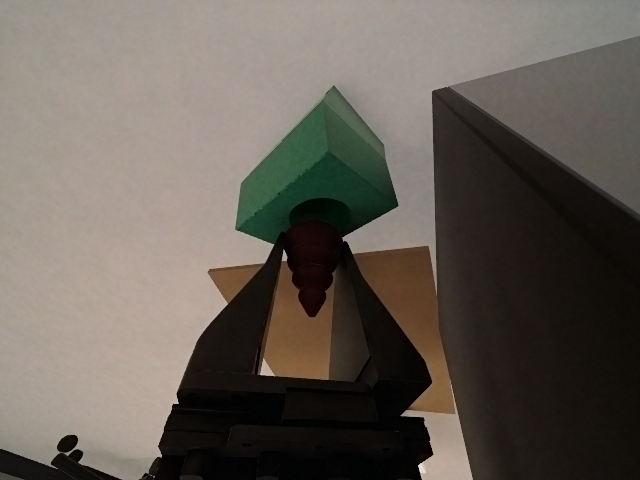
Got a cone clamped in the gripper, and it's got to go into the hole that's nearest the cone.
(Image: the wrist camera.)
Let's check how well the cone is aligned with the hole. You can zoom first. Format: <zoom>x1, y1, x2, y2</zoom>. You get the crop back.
<zoom>240, 190, 420, 370</zoom>
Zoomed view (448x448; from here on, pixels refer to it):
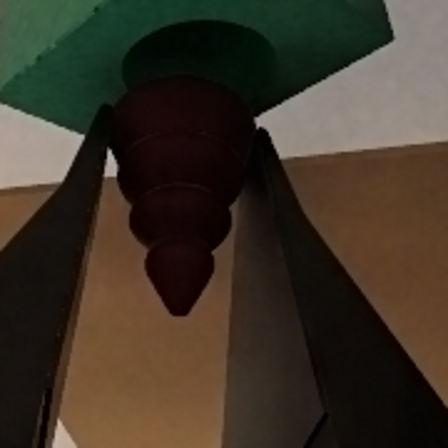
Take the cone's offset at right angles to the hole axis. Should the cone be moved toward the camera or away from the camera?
toward the camera
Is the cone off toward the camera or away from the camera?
away from the camera
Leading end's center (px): (181, 114)
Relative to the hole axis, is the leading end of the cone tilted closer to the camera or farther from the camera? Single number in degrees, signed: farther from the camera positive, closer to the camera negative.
13
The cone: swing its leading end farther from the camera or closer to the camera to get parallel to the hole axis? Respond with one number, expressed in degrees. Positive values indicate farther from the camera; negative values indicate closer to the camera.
-13
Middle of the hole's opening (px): (200, 71)
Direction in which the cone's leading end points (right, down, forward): [-0.01, -0.72, 0.70]
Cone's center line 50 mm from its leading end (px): (179, 306)
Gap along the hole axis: 4.4 mm
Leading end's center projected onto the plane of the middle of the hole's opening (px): (180, 99)
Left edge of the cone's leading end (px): (120, 117)
